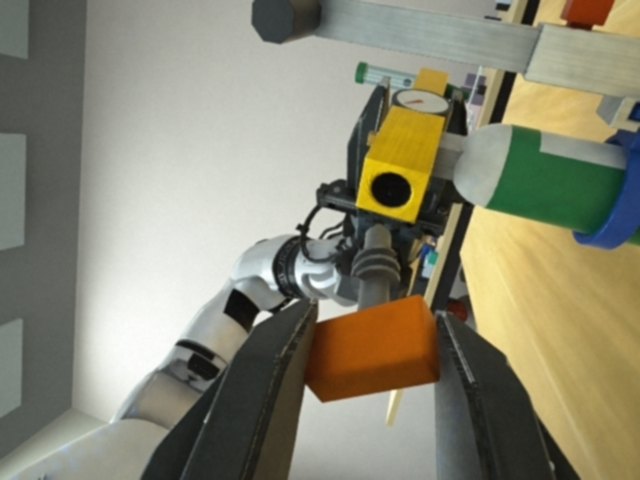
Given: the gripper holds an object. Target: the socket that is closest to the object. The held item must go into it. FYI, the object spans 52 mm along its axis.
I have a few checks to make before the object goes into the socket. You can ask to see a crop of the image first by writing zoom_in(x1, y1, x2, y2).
zoom_in(290, 130, 470, 310)
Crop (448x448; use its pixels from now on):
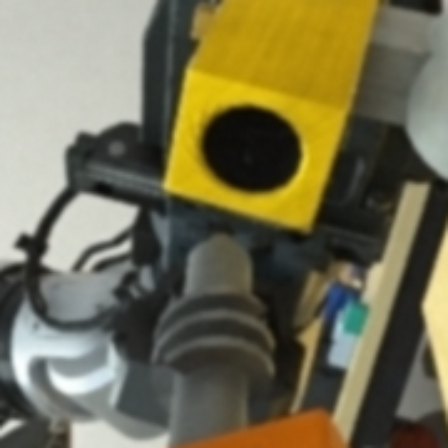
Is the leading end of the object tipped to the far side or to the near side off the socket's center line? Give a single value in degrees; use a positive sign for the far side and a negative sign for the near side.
6
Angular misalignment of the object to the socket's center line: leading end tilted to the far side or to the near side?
Far side
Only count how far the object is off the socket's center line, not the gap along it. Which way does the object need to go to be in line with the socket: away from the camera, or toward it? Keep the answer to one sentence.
It needs to go toward the camera.
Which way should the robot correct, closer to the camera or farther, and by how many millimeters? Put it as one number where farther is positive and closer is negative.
-2.5 mm
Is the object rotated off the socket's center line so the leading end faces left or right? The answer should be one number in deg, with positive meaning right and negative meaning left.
-8
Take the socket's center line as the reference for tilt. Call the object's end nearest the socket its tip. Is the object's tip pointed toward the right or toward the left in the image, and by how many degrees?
Toward the left, 8°
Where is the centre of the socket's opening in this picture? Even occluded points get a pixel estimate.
(249,152)
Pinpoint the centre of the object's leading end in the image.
(221,242)
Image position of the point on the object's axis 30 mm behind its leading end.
(207,424)
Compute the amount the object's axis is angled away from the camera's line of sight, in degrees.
35 deg
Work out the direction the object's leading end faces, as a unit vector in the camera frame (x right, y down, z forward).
[0.16, -0.59, 0.79]
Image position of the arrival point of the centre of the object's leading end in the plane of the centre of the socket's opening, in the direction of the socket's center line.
(246,168)
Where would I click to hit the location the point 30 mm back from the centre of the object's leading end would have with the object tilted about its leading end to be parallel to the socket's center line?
(154,431)
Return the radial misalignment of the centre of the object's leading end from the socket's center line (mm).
2.5 mm
